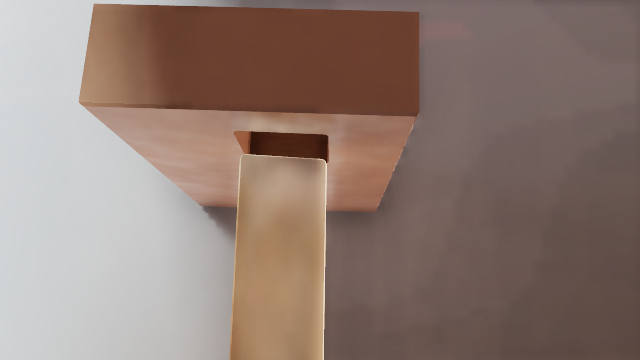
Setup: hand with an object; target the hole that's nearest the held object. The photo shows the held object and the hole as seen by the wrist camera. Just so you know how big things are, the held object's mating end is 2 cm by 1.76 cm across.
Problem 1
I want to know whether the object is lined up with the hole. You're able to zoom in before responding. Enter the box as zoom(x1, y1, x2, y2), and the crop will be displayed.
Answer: zoom(130, 50, 440, 360)
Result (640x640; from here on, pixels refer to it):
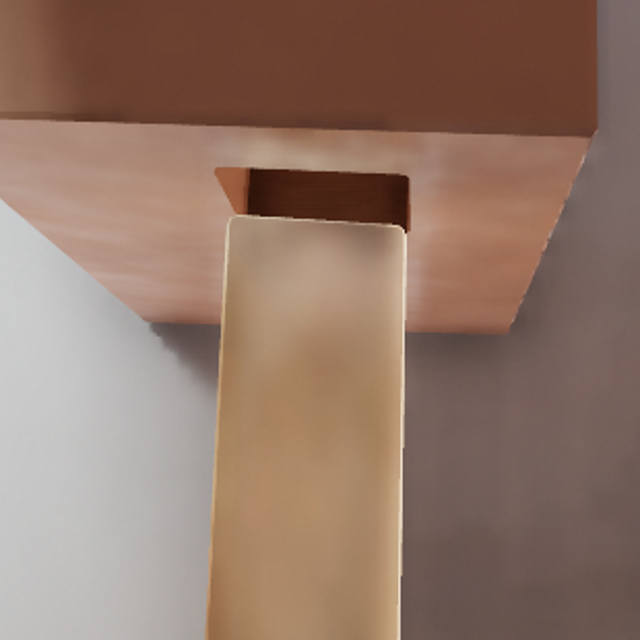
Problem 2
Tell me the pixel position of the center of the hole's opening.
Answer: (319, 202)
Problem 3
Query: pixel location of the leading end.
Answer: (314, 239)
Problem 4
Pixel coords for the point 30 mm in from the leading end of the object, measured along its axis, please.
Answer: (301, 532)
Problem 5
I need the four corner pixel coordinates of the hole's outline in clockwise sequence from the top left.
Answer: (210, 166), (409, 173), (410, 233), (243, 228)
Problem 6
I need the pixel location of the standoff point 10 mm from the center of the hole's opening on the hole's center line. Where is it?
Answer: (313, 297)
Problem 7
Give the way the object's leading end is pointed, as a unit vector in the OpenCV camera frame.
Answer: [0.03, -0.98, 0.20]
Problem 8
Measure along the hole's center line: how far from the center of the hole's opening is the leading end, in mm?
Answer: 3.3 mm
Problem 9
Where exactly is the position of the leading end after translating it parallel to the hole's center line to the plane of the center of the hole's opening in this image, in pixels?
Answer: (315, 209)
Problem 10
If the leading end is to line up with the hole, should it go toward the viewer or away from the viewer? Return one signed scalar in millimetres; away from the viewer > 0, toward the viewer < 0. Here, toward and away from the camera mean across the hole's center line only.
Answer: -2.4
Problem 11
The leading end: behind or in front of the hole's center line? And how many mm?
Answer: behind, 2.4 mm
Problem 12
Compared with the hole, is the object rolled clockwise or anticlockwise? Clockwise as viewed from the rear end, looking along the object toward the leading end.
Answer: clockwise
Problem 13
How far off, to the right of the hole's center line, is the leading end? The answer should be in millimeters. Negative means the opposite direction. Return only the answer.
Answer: -0.3
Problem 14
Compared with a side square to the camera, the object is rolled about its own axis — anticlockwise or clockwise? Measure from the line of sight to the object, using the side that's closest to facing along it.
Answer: clockwise
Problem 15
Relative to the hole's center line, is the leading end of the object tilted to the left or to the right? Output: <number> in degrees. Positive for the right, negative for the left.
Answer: -1
